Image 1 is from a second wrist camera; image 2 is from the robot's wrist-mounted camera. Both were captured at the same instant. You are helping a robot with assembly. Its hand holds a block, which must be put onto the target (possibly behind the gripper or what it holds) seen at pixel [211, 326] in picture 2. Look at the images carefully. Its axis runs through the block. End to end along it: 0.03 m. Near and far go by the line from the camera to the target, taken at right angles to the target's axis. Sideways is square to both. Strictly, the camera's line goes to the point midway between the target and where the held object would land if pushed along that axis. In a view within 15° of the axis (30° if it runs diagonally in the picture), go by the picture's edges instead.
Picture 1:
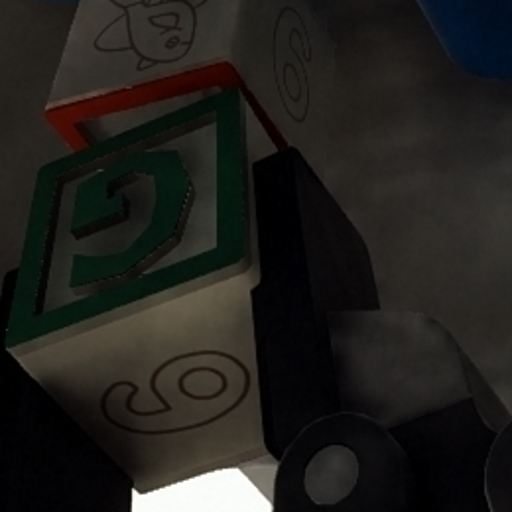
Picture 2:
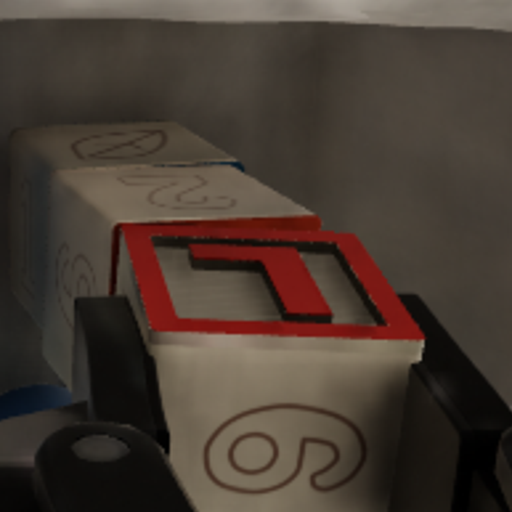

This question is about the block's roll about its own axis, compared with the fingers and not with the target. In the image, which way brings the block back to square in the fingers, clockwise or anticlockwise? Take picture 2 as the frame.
anticlockwise
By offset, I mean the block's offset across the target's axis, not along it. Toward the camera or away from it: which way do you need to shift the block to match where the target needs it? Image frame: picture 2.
Away
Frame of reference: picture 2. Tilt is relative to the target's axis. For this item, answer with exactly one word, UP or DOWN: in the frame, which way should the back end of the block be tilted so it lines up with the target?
UP
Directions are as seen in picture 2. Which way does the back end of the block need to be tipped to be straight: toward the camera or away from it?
The back end needs to be tipped away from the camera.
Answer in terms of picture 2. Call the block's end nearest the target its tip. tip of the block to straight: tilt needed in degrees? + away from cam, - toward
-5°
